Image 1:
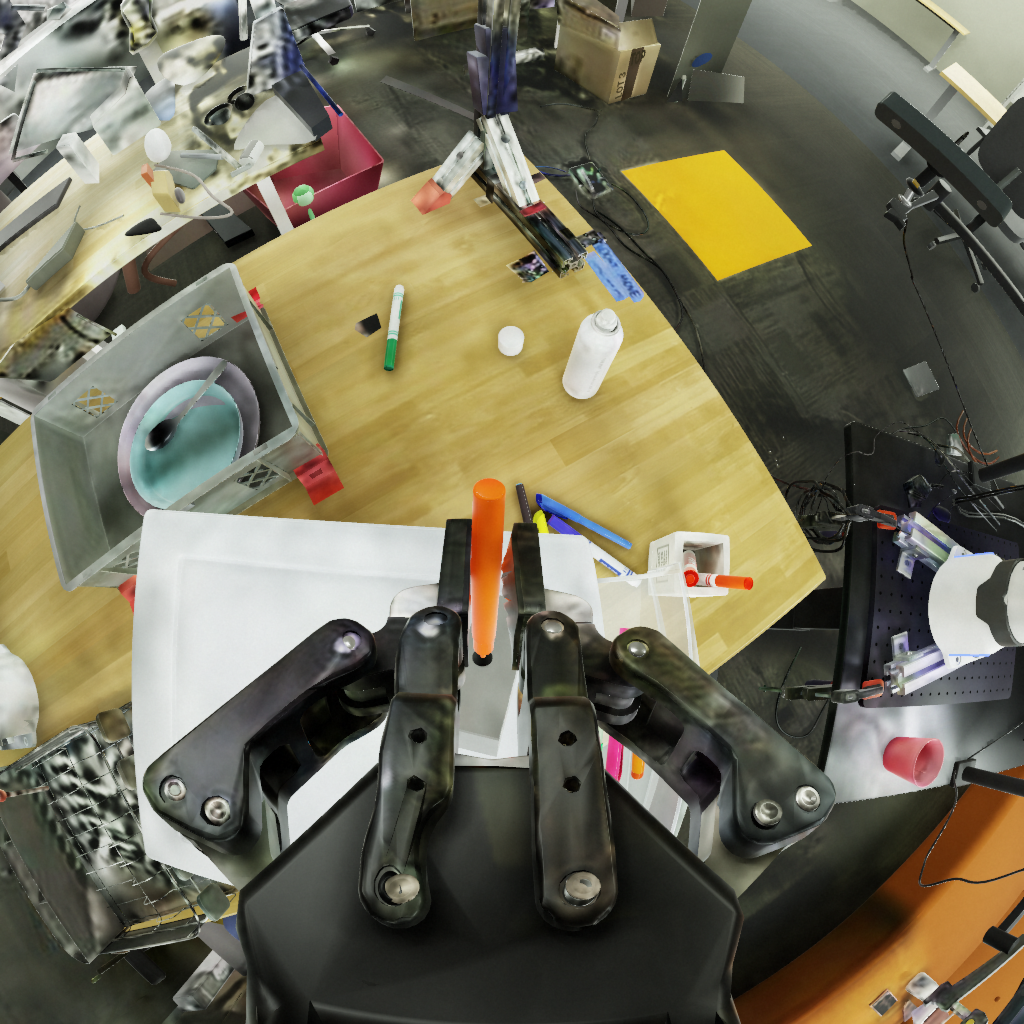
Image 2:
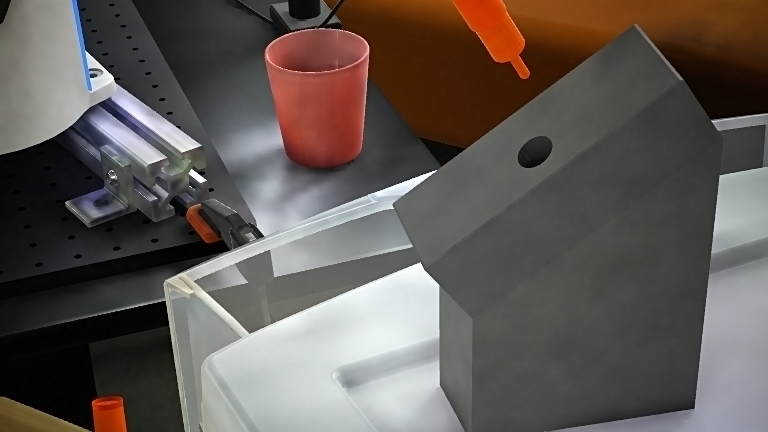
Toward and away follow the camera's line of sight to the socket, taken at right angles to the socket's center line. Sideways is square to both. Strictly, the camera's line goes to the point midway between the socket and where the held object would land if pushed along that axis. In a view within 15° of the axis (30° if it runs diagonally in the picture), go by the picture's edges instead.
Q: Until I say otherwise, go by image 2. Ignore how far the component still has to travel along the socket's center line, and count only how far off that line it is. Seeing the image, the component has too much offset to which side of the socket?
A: The right
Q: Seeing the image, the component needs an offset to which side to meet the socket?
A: The left
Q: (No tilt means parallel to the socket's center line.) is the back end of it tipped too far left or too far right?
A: right
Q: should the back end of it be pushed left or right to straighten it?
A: left
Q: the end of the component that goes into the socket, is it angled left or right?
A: left
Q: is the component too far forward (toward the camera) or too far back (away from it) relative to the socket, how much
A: too far back, 1.8 mm
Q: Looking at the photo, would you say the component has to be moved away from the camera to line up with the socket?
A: No
